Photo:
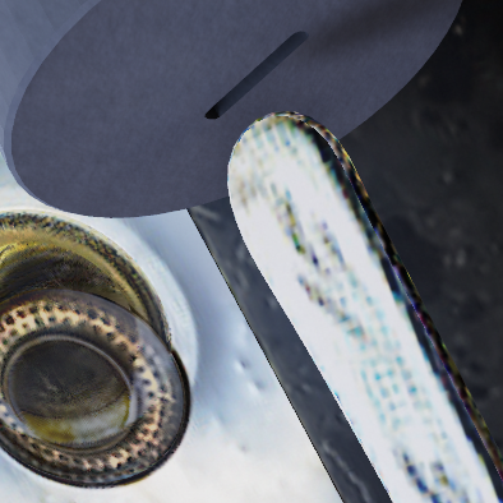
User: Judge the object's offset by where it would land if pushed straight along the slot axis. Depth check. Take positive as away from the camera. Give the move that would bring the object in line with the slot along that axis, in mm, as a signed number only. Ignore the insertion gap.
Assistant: +4
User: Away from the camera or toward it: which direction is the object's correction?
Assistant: Away from the camera.
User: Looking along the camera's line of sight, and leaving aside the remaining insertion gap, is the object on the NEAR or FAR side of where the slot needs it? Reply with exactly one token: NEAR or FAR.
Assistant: NEAR
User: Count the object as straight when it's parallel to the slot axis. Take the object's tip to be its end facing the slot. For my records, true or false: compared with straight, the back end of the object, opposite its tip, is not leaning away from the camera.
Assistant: False
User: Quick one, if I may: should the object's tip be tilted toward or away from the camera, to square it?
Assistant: Away
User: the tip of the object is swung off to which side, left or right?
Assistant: right
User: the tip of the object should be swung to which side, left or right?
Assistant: left
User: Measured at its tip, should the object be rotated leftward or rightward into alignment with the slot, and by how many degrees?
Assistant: Leftward, 2°
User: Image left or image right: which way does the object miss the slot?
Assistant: Image left
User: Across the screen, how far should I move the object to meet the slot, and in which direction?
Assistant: 3 mm to the right
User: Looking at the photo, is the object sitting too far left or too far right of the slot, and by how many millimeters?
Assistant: Too far left, 3 mm
